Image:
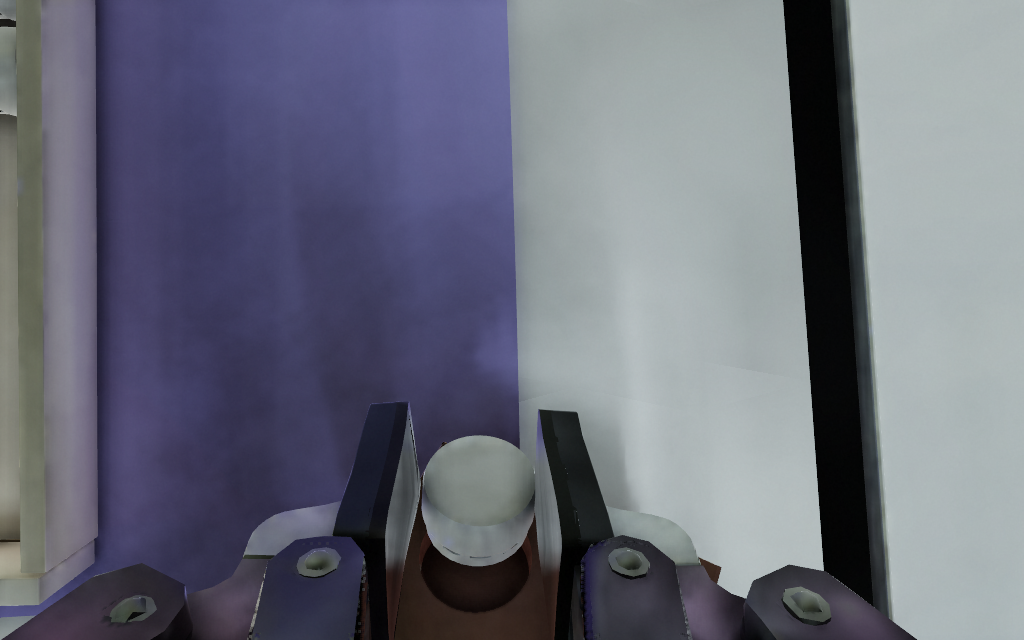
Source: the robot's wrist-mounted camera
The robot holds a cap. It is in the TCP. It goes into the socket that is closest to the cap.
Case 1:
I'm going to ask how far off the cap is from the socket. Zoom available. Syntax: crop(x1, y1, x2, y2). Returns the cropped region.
crop(350, 410, 580, 640)
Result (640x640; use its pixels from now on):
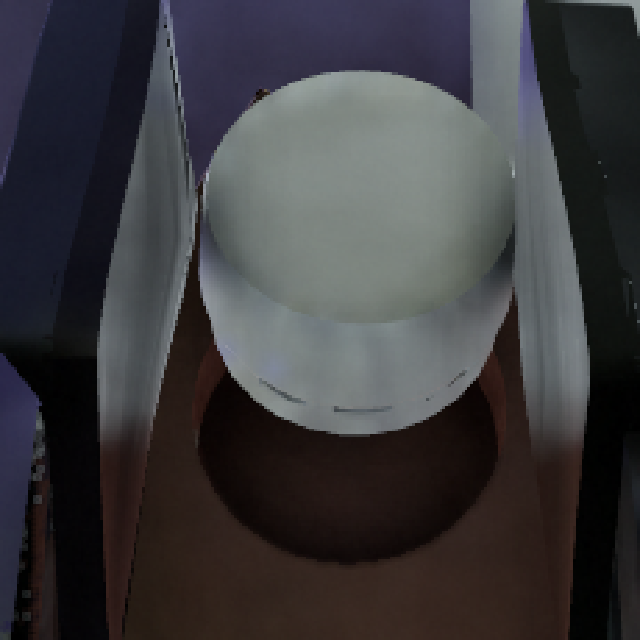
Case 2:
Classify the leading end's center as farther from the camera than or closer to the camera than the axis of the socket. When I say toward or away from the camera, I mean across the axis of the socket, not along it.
farther
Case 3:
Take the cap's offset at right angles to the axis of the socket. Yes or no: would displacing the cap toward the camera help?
Yes
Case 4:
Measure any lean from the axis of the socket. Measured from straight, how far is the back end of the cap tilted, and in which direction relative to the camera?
8°, away from the camera
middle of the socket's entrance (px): [350, 403]
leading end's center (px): [355, 305]
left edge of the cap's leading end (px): [210, 299]
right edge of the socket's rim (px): [506, 409]
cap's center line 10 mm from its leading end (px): [360, 219]
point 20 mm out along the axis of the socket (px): [356, 274]
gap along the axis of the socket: 8.2 mm
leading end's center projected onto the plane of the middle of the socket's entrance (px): [353, 355]
